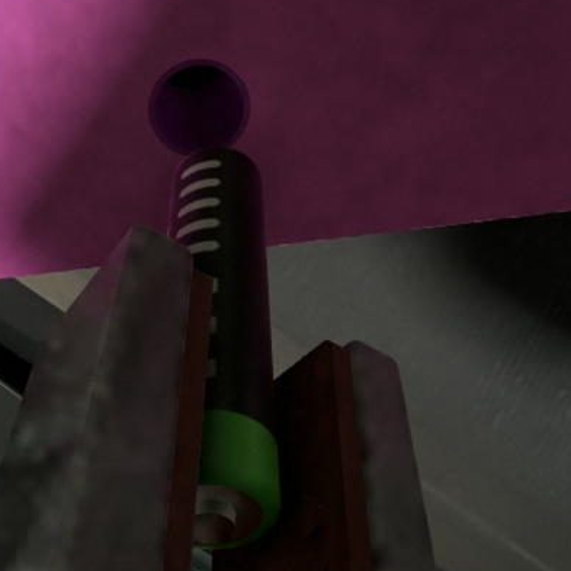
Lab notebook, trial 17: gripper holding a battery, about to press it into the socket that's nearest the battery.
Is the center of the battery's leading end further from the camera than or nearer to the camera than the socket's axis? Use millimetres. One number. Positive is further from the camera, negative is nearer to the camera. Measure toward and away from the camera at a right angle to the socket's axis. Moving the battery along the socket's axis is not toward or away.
-2
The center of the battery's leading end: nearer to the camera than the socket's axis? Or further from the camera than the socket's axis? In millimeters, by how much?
Nearer, 2 mm
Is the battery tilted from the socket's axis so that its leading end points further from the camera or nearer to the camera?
Nearer
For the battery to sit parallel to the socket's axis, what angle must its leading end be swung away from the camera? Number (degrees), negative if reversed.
6
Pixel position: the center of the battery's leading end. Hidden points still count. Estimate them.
(217, 183)
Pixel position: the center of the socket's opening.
(199, 110)
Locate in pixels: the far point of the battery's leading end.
(224, 219)
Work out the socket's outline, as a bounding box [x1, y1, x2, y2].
[154, 65, 244, 151]
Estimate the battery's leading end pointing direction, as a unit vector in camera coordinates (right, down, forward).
[0.04, -0.67, 0.74]
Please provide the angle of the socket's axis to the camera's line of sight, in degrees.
22°
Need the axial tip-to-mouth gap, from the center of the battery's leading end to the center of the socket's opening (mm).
28 mm
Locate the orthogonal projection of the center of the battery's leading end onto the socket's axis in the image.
(214, 199)
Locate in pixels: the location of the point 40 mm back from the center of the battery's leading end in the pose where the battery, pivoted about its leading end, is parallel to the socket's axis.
(262, 437)
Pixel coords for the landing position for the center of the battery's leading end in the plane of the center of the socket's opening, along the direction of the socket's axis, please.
(202, 95)
